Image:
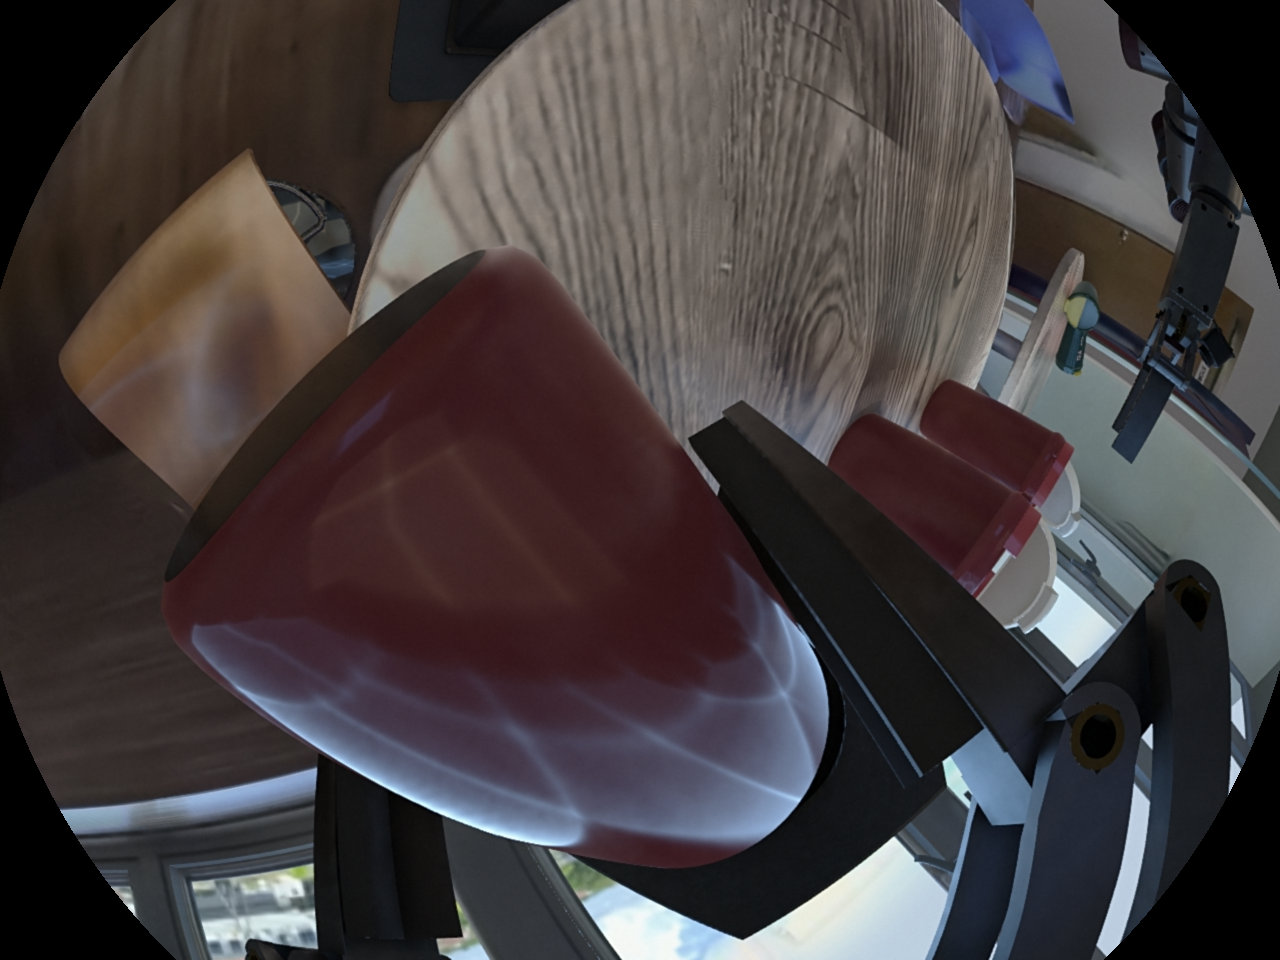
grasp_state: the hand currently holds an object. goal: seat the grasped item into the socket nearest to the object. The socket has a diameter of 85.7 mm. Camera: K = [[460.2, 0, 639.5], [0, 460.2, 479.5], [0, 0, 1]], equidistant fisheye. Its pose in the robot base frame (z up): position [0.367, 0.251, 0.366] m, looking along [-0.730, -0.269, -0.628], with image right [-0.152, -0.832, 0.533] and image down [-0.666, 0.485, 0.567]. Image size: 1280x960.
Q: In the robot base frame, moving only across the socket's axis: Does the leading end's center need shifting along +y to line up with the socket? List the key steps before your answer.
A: Move toward the bottom of the picture ≈ 0.5 mm, along [-0.20, 0.64, 0.74]
Move to the far side ≈ -3.7 mm, along [-0.23, 0.71, -0.67]
y: 0.5 × 0.64 + -3.7 × 0.71 = -2.3 mm
So: no
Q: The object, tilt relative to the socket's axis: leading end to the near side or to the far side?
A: near side
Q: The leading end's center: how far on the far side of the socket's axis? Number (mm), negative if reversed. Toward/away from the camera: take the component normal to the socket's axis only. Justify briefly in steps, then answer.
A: Leading end at (671, 718), socket at (713, 722)
Gap along the axis ≈ 30.2 mm
Pushed straight in, it lands at (702, 720)
Its miss has a component of 10.7 px to the far side
Scale that way ≈ 2.92 px/mm
Offset = 10.7 / 2.92 = 3.7 mm
So: 3.7
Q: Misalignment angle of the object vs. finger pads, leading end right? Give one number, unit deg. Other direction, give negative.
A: 0
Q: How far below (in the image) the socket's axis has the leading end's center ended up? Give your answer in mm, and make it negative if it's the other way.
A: -0.5
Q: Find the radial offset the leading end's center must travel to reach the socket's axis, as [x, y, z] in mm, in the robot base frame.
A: [0.7, -2.3, 2.8]
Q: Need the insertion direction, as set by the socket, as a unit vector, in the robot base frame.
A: [-0.95, -0.31, 0.00]
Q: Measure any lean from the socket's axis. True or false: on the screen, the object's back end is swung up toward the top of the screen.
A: True
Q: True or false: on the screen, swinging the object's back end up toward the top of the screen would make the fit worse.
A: True
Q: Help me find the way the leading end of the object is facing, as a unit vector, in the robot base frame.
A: [-0.96, -0.20, 0.20]
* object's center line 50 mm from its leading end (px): (575, 649)
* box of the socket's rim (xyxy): [597, 600, 844, 845]
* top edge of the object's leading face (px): (694, 587)
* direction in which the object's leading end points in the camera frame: [0.41, 0.66, 0.63]
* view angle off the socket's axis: 15°
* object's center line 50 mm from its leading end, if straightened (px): (576, 706)
